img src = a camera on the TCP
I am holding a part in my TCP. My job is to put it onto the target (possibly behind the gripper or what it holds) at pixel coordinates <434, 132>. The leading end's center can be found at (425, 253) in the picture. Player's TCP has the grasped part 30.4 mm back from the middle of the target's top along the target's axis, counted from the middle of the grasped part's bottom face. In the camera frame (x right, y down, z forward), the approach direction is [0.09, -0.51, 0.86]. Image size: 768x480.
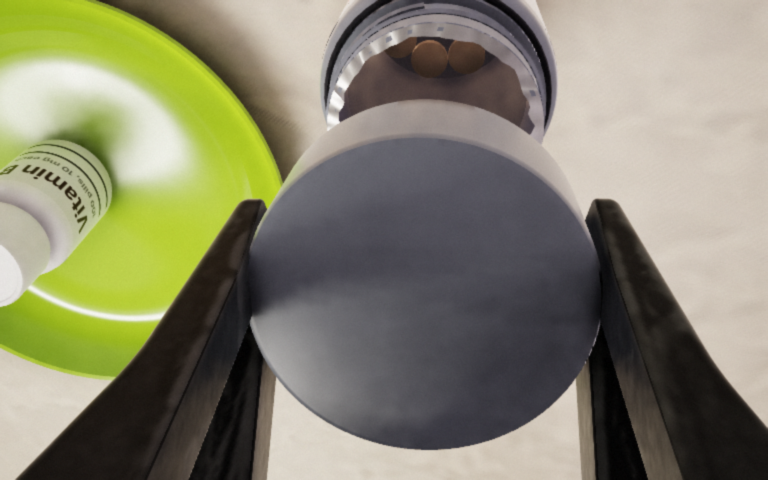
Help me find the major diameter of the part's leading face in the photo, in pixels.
312 px
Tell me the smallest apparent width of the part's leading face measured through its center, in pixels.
282 px
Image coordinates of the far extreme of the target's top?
(427, 227)
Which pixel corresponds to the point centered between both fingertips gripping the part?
(424, 225)
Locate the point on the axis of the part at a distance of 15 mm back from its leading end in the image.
(420, 298)
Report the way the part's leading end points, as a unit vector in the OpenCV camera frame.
[0.09, -0.41, 0.91]
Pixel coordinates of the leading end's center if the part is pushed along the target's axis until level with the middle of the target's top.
(431, 170)
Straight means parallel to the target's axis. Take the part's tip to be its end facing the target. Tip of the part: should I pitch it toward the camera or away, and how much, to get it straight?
Toward, 7°
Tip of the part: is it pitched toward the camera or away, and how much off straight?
Away, 7°
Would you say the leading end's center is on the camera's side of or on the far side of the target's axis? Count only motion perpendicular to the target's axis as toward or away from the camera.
far side
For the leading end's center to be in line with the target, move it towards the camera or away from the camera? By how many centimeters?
towards, 0.78 cm
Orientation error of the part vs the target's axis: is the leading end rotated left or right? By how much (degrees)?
right, 1°
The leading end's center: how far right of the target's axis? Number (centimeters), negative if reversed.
-0.01
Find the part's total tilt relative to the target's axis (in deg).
7°
